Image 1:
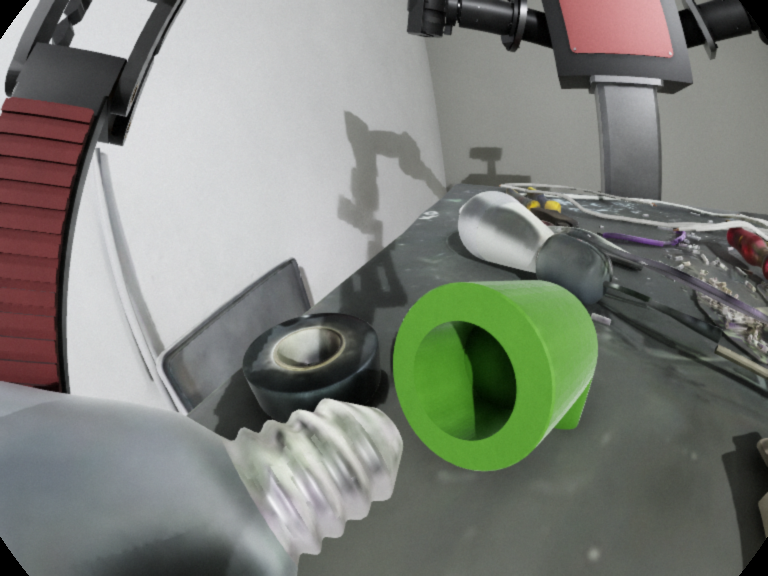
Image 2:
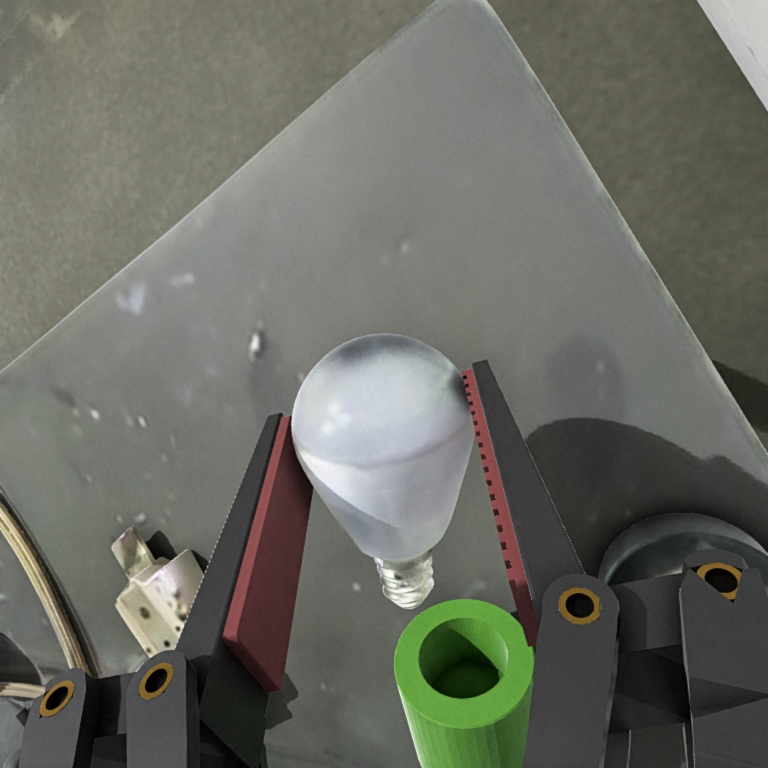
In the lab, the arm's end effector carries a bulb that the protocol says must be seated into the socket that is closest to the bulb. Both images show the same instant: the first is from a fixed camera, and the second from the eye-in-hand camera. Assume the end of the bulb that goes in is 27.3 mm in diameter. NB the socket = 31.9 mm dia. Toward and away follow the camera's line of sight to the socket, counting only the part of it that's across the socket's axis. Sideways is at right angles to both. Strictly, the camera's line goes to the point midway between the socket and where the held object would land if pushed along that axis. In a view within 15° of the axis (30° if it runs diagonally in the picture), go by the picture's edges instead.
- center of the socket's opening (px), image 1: [459, 382]
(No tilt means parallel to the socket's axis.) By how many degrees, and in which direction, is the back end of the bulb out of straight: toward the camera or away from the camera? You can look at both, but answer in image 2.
12°, away from the camera
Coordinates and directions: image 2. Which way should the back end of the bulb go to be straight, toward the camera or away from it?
Toward the camera, by 12°.
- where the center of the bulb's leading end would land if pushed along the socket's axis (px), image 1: [505, 373]
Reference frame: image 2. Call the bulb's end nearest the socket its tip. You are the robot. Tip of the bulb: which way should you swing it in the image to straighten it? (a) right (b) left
a
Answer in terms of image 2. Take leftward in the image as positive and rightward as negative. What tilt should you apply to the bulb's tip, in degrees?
-3°
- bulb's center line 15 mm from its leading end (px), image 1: [298, 480]
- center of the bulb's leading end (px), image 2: [411, 603]
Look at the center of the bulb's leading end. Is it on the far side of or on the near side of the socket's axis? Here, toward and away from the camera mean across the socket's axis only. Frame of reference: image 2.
near side
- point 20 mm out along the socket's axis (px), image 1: [401, 406]
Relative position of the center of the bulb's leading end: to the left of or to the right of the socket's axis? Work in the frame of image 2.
left
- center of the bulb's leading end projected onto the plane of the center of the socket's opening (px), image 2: [427, 672]
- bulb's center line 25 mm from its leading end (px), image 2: [399, 534]
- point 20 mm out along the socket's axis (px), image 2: [455, 616]
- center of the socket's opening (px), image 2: [462, 655]
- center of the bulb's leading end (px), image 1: [389, 428]
